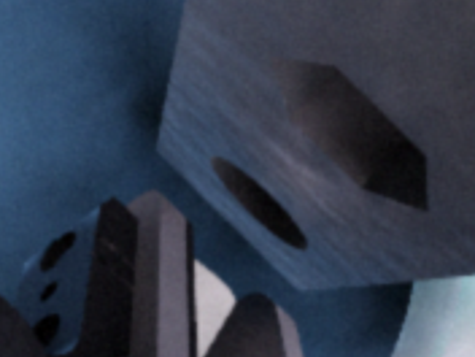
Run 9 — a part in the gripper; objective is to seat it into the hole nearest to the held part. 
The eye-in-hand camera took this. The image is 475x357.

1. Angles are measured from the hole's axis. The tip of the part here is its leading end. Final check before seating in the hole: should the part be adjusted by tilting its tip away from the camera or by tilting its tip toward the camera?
It should be adjusted by tilting its tip 6.2° toward the camera.

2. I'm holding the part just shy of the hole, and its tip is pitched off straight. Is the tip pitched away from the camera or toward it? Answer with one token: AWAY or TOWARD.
AWAY

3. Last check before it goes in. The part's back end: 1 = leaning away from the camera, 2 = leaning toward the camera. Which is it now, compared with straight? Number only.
2

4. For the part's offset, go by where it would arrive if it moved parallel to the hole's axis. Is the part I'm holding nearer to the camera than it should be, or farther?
It's nearer than it should be.

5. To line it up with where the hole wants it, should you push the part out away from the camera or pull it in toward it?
Push out

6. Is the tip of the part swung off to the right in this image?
No.

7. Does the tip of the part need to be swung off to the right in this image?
Yes.

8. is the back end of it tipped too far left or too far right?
right
